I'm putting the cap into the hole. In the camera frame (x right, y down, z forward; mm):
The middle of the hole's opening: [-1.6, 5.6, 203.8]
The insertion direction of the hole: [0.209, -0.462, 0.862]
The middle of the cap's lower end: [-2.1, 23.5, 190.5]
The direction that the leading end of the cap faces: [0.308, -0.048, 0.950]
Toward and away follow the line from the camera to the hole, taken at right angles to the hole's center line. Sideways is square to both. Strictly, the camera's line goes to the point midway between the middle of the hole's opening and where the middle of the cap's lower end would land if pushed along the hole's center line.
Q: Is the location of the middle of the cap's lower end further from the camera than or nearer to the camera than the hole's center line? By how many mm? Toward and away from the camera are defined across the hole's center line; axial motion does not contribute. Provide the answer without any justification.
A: 7.7 mm further
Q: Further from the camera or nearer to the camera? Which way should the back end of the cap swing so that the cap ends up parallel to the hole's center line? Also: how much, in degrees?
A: 21° further
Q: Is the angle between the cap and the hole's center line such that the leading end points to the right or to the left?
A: Right
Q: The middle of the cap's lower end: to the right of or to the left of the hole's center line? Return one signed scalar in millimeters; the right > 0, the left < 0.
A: +6.7
